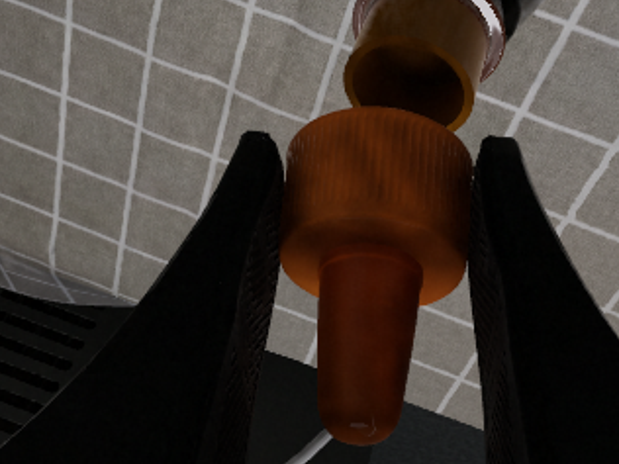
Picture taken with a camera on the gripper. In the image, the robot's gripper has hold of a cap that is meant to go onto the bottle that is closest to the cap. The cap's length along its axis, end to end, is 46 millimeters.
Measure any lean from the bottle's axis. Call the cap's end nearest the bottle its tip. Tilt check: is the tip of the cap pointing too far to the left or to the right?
left
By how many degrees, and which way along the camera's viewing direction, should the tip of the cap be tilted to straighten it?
6.5° away from the camera
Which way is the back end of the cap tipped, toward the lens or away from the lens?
Away from the lens
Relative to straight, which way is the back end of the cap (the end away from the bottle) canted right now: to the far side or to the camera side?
Far side
